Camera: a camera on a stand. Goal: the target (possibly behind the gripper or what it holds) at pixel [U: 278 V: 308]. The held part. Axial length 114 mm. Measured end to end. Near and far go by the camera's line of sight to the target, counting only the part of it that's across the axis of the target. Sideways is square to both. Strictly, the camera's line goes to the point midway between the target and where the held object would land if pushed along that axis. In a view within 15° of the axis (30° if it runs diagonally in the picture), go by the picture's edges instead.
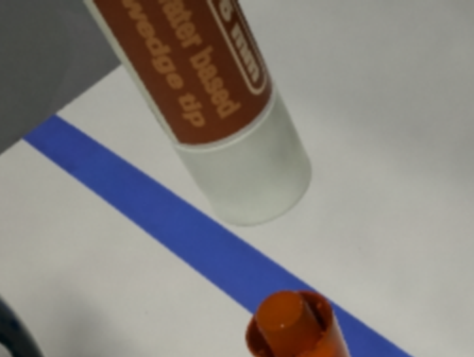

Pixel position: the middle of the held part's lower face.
(260, 184)

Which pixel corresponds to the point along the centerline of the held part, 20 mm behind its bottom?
(208, 86)

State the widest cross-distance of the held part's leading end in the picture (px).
110

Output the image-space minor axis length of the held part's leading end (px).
73

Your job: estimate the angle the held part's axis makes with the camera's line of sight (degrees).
50

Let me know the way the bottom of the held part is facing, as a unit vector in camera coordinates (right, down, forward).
[0.28, 0.52, 0.81]

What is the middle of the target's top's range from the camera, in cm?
15.8 cm

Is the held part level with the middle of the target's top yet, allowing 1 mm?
no

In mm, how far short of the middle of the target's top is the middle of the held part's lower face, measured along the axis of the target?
29.5 mm

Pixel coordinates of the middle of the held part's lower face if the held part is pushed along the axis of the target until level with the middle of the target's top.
(319, 303)

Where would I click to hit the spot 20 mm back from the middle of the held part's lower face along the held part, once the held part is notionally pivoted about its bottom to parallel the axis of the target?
(208, 79)

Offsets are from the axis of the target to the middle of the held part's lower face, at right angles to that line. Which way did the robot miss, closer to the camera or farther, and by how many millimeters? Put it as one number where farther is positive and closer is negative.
-3.8 mm

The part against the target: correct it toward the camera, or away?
away

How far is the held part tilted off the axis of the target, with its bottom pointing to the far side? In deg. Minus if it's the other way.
5

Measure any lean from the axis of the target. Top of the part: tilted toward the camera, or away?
Toward
